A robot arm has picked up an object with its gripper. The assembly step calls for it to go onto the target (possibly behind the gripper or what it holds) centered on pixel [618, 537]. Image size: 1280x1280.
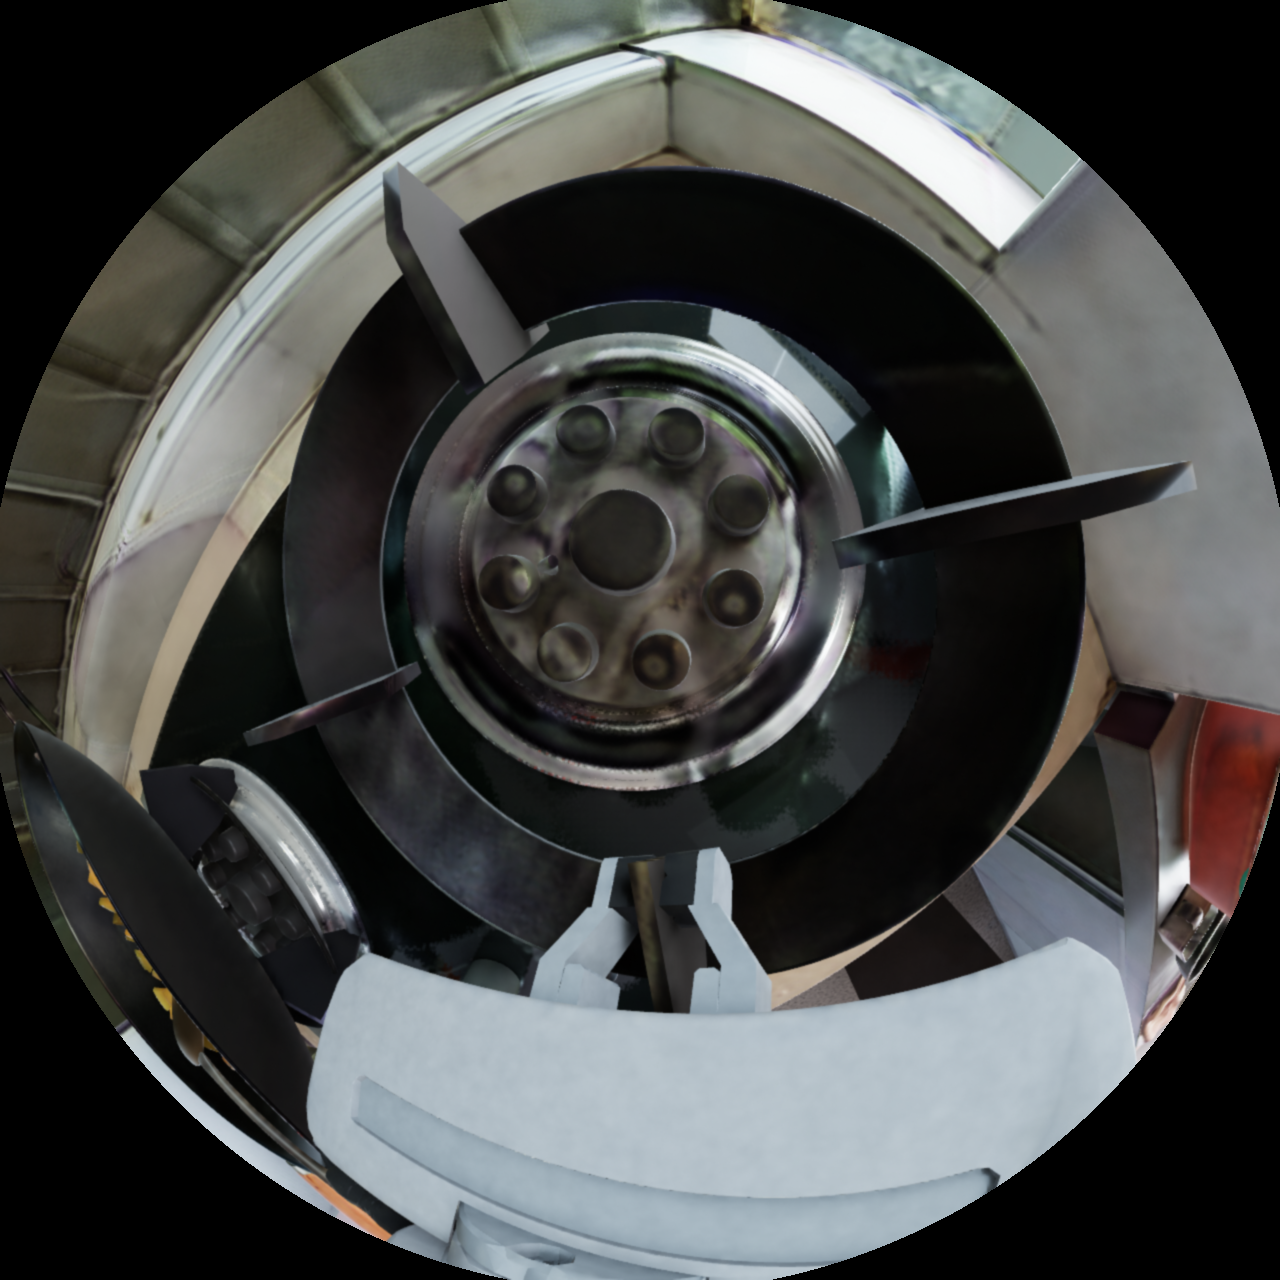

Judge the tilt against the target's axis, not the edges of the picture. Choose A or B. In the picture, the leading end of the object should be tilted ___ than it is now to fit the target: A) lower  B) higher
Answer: A

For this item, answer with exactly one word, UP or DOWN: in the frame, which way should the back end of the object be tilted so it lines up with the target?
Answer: UP

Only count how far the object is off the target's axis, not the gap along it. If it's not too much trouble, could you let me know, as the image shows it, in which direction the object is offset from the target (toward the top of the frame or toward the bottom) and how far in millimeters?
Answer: Toward the bottom of the frame, 25.3 mm

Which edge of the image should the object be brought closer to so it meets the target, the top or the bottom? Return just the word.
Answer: top

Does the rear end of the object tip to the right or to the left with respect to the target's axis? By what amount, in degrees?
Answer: Left, 12.8 degrees

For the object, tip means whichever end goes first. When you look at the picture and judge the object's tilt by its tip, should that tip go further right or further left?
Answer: The tip should go further left.
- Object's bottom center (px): (629, 599)
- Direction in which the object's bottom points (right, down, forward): [0.28, -0.23, 0.93]
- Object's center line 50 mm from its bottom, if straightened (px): (610, 594)
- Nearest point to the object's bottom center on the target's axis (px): (607, 521)
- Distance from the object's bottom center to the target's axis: 26.3 mm
